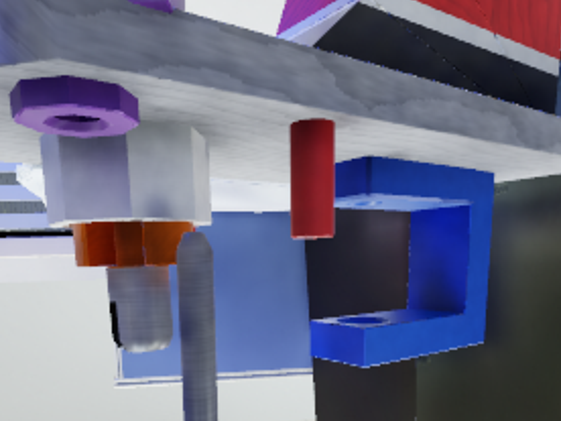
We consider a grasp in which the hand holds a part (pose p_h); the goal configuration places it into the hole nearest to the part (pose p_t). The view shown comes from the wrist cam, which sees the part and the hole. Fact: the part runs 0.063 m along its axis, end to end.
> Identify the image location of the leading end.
(193, 232)
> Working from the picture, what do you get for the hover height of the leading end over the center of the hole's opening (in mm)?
17
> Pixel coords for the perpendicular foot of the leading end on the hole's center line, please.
(87, 231)
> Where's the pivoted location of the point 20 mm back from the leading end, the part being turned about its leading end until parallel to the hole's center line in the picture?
(198, 337)
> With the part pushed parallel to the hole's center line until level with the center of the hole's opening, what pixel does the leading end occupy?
(189, 137)
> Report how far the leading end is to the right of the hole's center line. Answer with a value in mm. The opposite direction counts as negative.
19
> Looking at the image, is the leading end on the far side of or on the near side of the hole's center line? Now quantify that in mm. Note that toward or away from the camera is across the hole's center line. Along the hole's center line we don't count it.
8 mm to the far side
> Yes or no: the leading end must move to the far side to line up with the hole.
No
